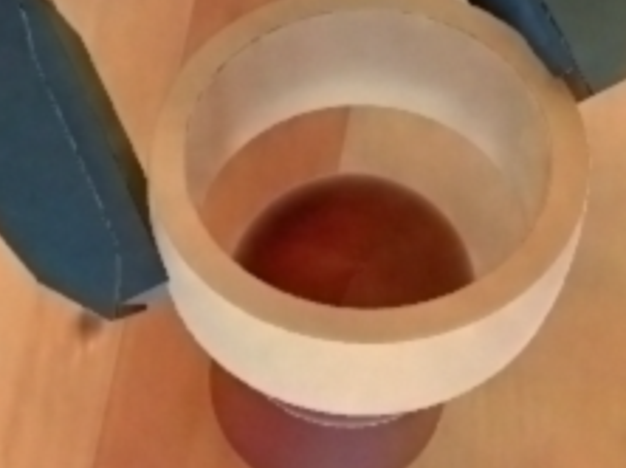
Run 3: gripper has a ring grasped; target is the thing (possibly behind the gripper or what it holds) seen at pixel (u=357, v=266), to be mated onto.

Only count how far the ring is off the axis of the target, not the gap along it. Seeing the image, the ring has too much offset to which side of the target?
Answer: The left
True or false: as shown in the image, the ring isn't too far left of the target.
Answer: False
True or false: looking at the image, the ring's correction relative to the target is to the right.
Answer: True
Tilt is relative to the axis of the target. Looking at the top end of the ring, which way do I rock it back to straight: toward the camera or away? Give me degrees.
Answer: Toward the camera, 15°
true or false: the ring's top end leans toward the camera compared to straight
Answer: false
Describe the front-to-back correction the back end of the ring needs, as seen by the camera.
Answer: Leaning toward the camera
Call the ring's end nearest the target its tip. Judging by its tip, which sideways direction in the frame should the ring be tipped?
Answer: Left
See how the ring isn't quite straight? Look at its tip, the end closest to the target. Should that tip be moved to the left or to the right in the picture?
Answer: Left
